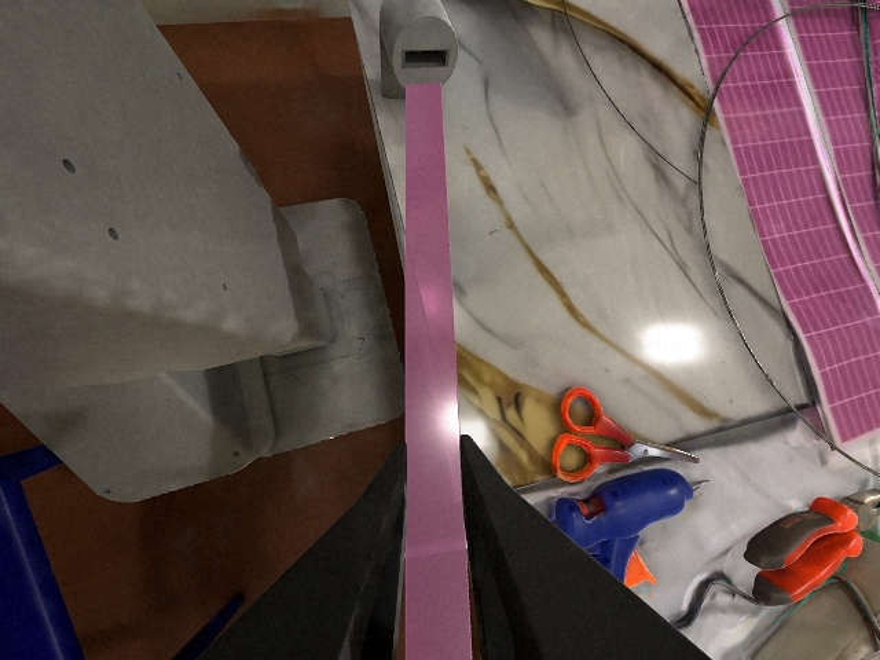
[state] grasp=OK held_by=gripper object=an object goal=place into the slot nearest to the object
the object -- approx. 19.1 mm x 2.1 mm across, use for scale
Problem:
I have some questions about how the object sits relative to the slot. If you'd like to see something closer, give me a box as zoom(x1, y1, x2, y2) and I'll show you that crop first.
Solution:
zoom(310, 0, 520, 210)
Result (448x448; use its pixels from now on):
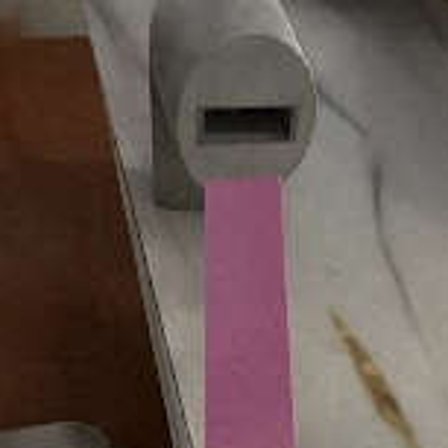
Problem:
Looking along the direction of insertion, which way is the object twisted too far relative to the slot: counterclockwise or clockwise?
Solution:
counterclockwise
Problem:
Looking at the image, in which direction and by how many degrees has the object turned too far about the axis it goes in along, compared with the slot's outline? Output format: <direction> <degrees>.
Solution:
counterclockwise 8.3
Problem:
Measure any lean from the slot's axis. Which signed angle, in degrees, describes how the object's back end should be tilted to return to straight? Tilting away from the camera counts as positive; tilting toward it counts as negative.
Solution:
+5.5°
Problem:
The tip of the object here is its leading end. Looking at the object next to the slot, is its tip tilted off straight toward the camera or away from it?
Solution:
Its tip is tilted off away from the camera.
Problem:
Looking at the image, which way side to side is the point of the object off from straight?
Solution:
Right
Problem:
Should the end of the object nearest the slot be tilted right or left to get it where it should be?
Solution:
left
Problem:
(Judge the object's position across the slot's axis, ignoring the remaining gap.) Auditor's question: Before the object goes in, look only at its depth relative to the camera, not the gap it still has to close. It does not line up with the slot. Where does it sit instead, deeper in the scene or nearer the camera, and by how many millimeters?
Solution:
Nearer the camera, 10 mm
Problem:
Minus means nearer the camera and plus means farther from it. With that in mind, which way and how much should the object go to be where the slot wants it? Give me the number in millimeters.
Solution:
+10 mm
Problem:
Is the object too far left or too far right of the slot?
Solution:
left
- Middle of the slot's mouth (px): [247, 125]
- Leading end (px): [242, 180]
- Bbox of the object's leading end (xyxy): [204, 174, 280, 187]
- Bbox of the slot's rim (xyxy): [203, 107, 292, 143]
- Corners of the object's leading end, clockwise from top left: [204, 178], [280, 174], [280, 183], [205, 187]
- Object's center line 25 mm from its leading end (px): [244, 251]
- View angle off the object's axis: 32.1°
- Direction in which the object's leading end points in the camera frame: [-0.04, -0.94, 0.34]
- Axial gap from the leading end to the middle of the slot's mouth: 32 mm
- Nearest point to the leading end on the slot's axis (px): [277, 202]
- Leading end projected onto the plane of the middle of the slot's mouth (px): [213, 101]
